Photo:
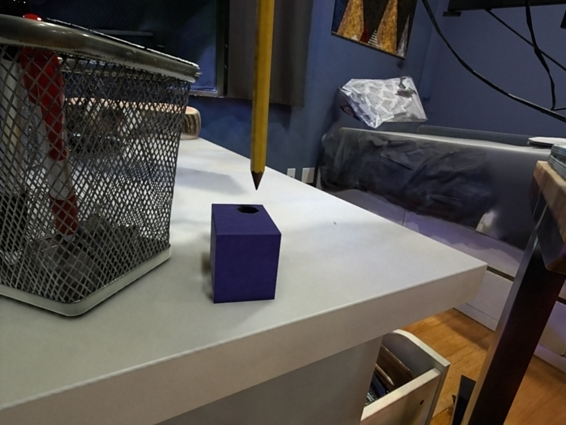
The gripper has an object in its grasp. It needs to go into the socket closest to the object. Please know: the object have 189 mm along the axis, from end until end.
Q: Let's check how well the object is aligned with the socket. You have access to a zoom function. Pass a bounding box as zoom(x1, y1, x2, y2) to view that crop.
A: zoom(210, 140, 320, 250)
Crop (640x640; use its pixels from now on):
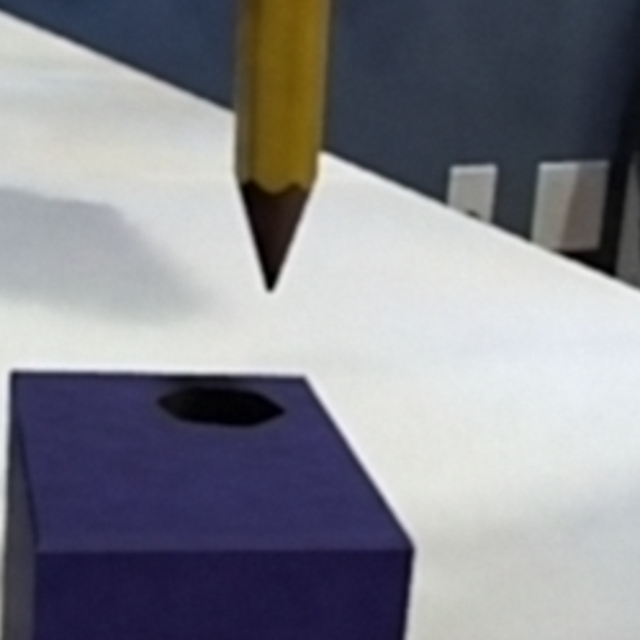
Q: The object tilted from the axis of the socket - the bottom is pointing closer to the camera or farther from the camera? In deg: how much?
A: 1.6 degrees farther
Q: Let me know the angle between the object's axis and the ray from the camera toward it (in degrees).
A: 74.0
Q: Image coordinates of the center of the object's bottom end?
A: (270, 292)
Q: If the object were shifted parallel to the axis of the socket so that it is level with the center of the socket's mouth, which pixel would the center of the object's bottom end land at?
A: (261, 410)
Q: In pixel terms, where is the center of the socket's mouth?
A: (220, 406)
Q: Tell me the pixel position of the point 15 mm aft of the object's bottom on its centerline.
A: (277, 140)
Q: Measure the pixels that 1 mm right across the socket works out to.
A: 10.1
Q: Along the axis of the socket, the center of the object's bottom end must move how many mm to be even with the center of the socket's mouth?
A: 12.1 mm
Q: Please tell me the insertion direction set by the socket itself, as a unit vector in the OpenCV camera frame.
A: [-0.10, 0.95, 0.31]
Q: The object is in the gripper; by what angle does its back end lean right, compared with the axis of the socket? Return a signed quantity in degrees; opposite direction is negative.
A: -1.6
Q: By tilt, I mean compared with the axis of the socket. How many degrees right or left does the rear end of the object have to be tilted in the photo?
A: 1.6° right.
